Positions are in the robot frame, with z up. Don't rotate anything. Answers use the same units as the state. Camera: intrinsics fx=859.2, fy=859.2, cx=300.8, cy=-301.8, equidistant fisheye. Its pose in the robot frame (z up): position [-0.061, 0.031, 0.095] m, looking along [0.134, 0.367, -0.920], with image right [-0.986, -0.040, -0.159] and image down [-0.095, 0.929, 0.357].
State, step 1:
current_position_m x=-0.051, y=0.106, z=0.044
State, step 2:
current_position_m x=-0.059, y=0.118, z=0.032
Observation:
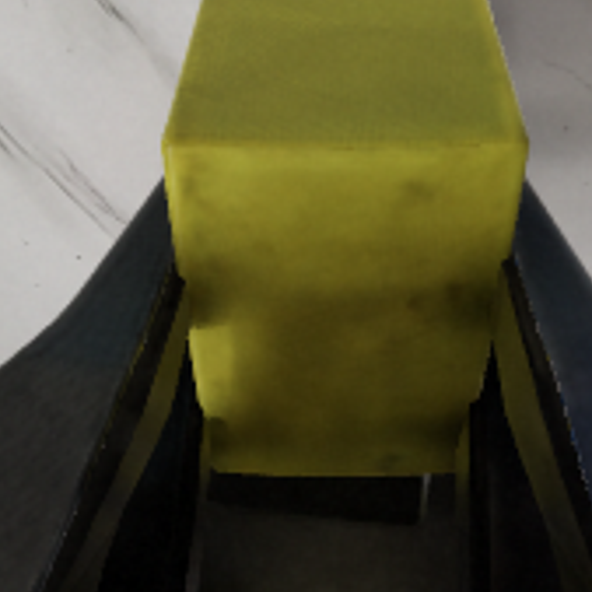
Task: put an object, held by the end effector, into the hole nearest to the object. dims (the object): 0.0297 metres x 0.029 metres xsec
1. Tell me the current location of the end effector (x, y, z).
x=-0.059, y=0.118, z=0.032

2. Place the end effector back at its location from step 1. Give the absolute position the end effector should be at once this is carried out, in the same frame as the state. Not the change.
x=-0.051, y=0.106, z=0.044

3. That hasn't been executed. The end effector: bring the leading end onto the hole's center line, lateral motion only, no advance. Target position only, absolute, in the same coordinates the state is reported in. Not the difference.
x=-0.056, y=0.118, z=0.033
